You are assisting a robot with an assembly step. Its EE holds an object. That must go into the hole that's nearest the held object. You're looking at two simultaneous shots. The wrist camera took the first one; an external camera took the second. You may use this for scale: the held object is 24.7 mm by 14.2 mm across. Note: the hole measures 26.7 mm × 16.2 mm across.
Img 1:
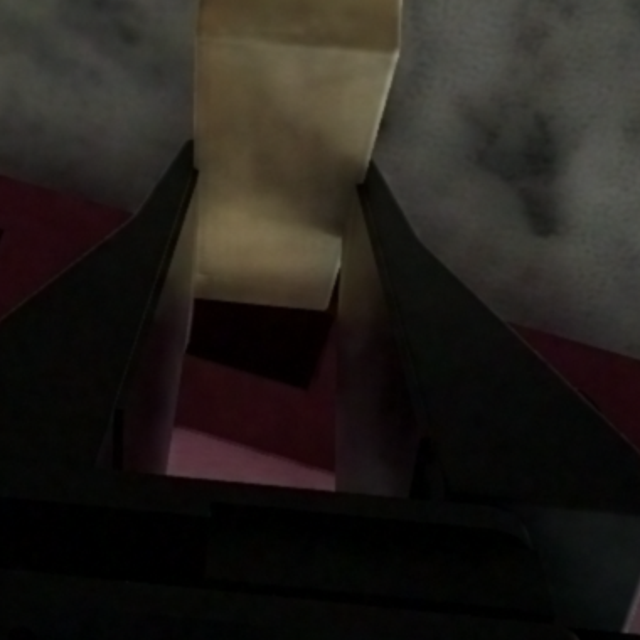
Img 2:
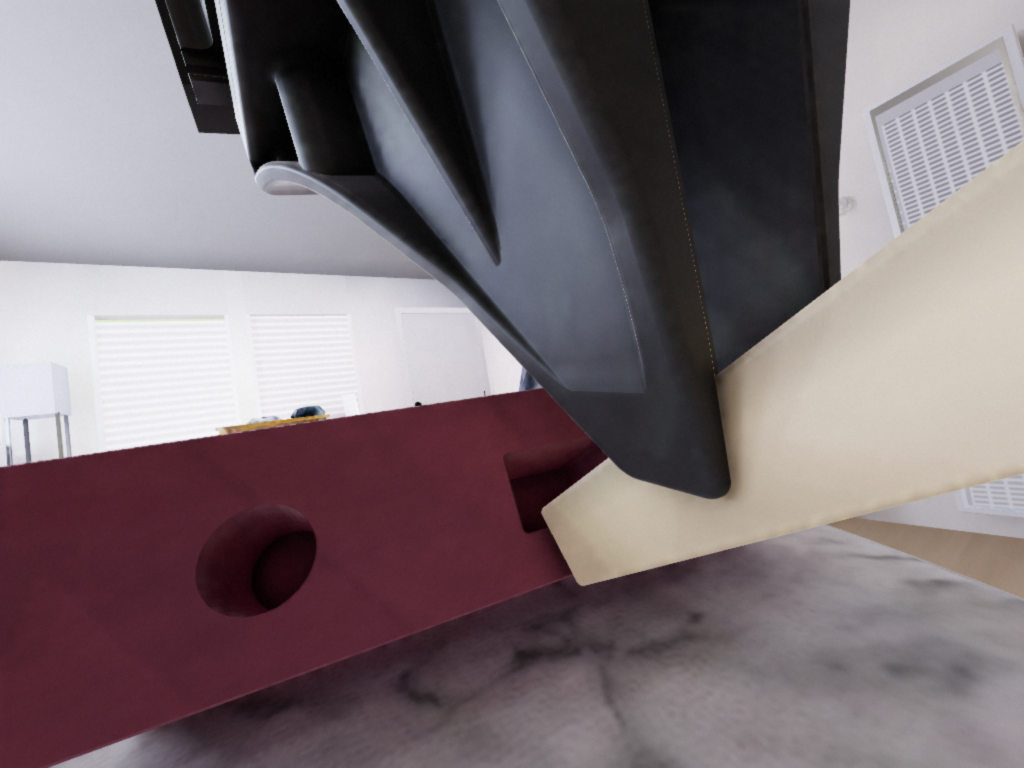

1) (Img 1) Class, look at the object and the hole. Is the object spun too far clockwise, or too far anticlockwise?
anticlockwise
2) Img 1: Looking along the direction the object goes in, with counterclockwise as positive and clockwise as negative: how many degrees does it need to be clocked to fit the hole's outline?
-11°
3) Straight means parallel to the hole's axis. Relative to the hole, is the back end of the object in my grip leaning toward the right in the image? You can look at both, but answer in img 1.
No
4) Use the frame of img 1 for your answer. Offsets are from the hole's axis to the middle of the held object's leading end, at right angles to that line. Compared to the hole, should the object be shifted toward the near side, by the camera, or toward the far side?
Toward the near side, 10 mm.
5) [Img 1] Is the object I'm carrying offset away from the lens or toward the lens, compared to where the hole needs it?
It's offset away from the lens.
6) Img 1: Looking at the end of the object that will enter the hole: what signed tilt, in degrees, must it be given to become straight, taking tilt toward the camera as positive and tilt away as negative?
3°
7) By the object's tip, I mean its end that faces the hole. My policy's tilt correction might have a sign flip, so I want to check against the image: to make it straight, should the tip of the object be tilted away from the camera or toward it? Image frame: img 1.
The tip should be tilted toward the camera.
